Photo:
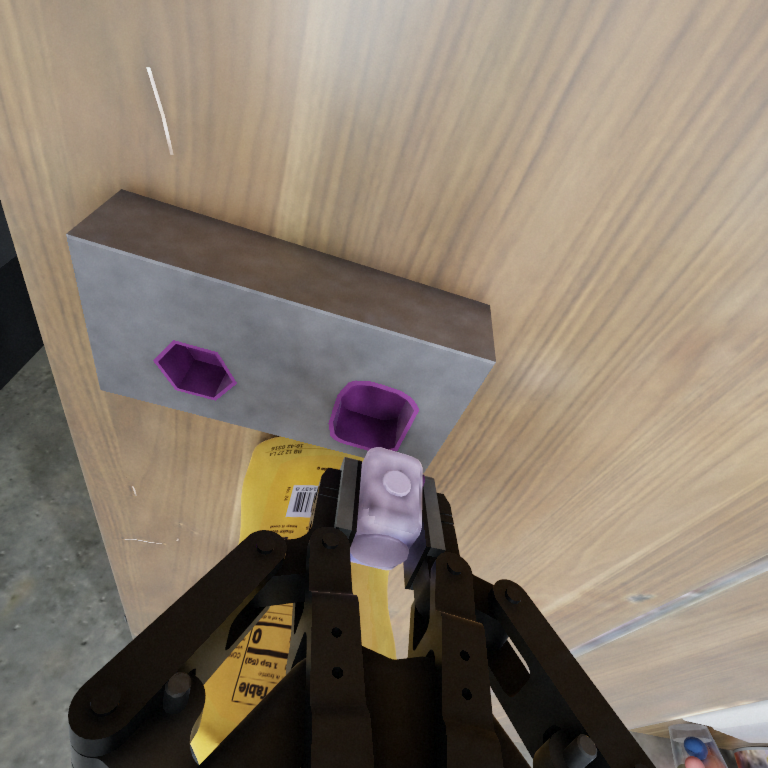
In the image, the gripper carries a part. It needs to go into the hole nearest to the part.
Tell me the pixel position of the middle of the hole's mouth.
(371, 419)
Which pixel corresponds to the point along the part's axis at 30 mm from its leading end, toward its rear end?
(380, 541)
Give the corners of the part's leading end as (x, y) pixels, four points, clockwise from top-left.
(372, 442), (422, 455), (396, 498), (351, 487)
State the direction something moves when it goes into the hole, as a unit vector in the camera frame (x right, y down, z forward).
[0.10, -0.70, 0.71]
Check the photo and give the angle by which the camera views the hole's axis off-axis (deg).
50°
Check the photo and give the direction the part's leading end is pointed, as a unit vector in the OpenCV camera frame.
[0.07, -0.66, 0.75]
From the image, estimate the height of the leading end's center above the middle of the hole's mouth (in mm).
24.3 mm
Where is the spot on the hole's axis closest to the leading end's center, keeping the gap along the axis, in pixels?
(363, 466)
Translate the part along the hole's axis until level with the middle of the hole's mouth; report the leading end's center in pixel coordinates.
(390, 425)
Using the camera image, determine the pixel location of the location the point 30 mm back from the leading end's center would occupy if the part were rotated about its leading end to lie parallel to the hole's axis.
(377, 543)
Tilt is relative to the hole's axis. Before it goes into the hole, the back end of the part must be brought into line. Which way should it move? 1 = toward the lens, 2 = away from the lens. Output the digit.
2
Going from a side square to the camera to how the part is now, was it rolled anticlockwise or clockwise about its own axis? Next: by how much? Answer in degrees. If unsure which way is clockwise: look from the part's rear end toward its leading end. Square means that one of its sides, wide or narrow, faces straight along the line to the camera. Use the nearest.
clockwise, 15°
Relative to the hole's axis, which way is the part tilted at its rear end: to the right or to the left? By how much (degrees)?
right, 2°
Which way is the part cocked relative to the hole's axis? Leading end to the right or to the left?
left
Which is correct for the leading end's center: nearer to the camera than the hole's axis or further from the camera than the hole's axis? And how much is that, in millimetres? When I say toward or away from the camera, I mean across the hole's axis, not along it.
further, 1.9 mm
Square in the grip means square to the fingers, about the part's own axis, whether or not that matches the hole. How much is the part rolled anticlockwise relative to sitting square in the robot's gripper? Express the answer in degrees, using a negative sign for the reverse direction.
-1
